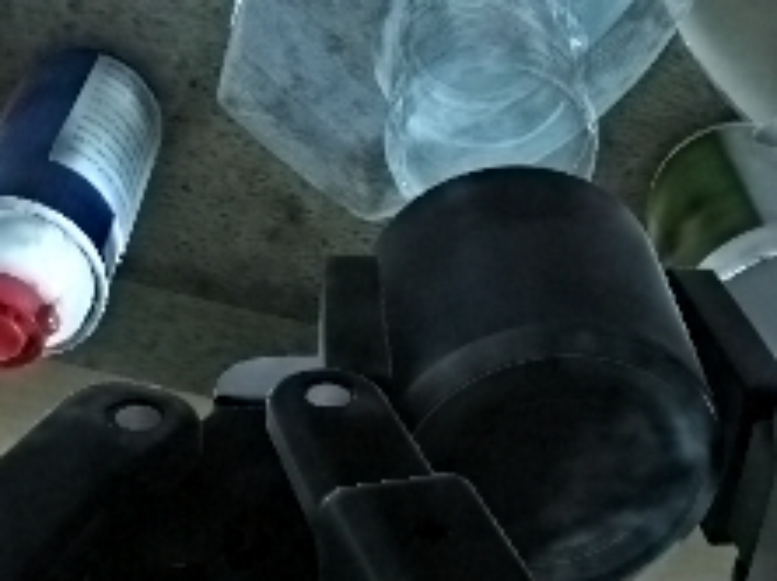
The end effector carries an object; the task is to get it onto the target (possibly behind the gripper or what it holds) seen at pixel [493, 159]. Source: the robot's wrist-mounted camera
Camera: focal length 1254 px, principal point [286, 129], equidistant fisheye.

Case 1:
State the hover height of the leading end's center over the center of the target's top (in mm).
39 mm

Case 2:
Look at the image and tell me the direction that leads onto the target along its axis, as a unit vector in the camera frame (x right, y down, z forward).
[0.08, -0.47, 0.88]

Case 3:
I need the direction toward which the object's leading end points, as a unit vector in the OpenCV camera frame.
[0.03, -0.38, 0.92]

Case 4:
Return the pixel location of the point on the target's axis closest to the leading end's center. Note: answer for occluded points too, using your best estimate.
[509, 296]

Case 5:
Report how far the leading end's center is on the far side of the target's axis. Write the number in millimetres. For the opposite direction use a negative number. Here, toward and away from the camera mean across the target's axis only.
0

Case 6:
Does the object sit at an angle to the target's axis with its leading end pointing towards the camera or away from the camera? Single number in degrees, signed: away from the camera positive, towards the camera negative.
5

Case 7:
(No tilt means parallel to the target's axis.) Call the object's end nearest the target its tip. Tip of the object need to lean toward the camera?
Yes

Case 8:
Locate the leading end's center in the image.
[510, 298]

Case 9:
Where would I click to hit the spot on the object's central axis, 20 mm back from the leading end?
[529, 376]

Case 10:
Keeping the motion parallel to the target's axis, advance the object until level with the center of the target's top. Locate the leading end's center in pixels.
[494, 160]

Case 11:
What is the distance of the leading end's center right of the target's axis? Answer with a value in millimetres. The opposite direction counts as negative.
0

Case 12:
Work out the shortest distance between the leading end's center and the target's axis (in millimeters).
0 mm
